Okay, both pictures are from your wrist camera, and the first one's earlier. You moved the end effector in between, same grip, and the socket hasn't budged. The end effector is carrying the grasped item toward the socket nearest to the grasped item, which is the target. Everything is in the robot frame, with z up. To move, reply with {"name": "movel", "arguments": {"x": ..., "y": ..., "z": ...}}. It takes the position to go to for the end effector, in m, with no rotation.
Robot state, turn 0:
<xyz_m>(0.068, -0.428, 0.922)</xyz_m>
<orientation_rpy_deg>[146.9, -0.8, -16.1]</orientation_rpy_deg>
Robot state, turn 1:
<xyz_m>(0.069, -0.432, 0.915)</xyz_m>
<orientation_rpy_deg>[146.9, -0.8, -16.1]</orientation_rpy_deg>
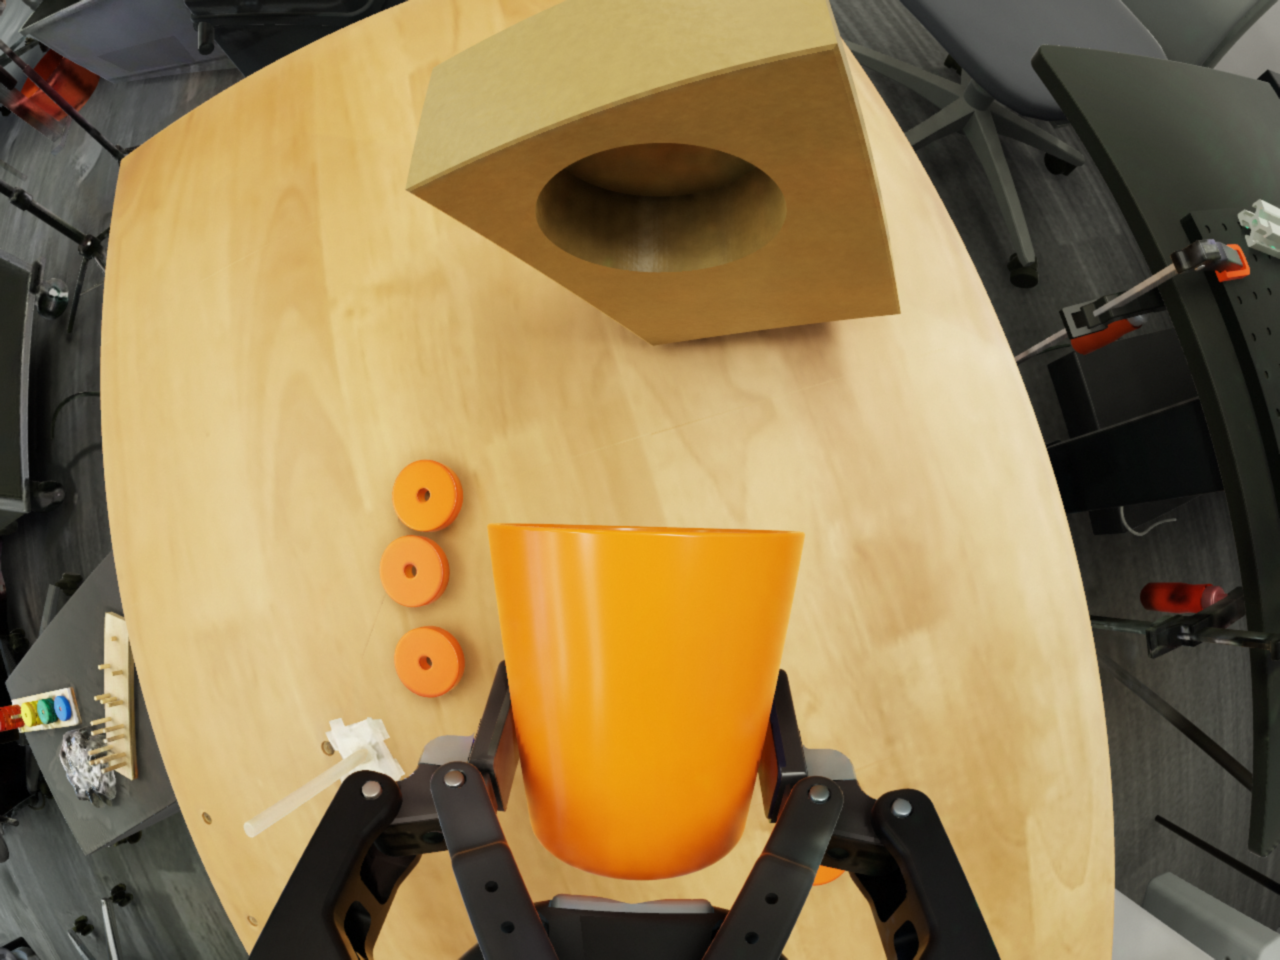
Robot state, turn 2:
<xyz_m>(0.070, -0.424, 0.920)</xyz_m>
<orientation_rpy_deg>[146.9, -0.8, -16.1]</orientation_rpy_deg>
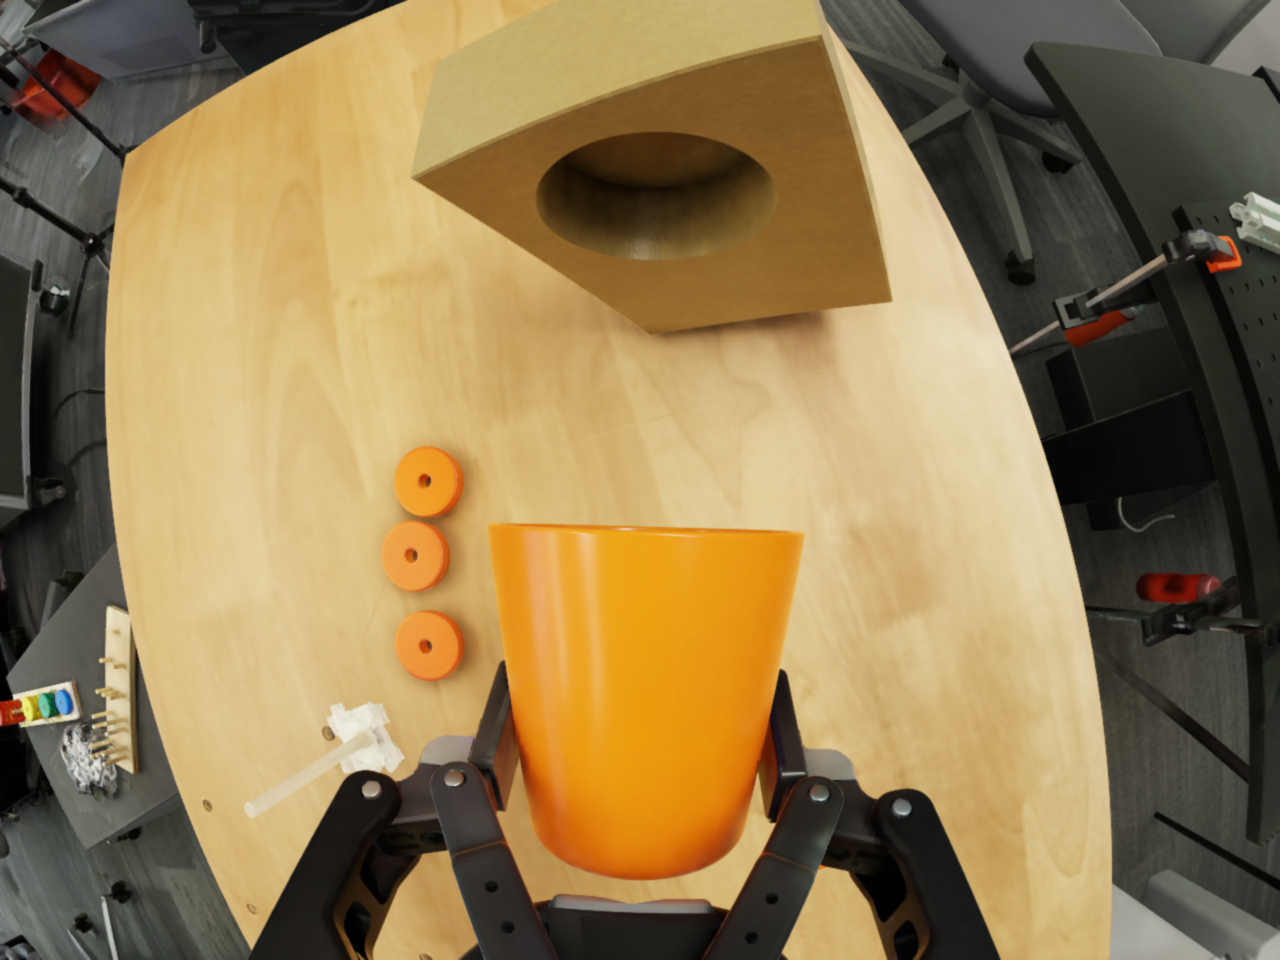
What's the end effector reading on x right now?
0.070 m

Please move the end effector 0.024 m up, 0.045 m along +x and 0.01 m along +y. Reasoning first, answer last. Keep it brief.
Now at (0.070, -0.424, 0.920)
Move by (0.045, 0.010, 0.024)
x: 0.070 + 0.045 = 0.115
y: -0.424 + 0.010 = -0.414
z: 0.920 + 0.024 = 0.944
Answer: {"name": "movel", "arguments": {"x": 0.115, "y": -0.414, "z": 0.944}}

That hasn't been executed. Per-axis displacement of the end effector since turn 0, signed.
(0.002, 0.004, -0.002)
